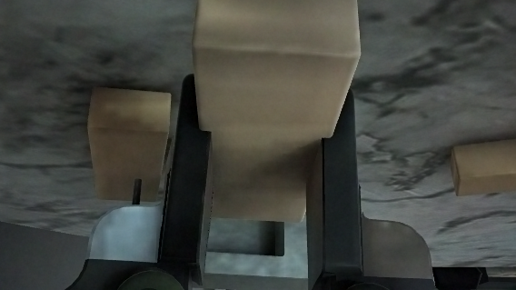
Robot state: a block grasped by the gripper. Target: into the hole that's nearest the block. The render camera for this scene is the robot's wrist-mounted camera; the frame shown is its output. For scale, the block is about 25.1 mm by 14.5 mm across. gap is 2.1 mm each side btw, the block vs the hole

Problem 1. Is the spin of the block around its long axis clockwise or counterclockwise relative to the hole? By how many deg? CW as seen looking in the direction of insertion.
2° clockwise

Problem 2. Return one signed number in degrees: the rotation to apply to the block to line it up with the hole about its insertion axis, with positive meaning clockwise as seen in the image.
-2

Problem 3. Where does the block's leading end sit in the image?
(256, 195)

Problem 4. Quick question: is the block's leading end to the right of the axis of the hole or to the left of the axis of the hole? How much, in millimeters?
10 mm left

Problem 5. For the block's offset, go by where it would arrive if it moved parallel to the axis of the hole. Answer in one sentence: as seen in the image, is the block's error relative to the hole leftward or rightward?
Its error is leftward.

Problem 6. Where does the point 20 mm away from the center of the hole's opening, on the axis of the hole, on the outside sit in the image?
(258, 213)

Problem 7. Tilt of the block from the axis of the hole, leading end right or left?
right

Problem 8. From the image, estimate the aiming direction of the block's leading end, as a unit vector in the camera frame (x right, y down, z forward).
[-0.05, 0.53, 0.85]

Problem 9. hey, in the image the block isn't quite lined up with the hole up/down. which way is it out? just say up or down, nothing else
down

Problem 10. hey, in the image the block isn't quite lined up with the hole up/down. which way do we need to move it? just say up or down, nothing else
up

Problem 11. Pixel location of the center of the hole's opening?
(246, 228)

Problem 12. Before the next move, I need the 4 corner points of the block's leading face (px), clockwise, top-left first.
(211, 167), (302, 172), (302, 223), (207, 218)

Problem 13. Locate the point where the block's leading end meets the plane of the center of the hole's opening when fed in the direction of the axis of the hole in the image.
(219, 244)

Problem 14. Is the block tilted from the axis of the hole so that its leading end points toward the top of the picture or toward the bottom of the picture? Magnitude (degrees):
3° down

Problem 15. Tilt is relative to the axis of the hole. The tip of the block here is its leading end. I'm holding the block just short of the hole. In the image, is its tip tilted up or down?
Down

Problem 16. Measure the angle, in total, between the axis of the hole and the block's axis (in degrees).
11
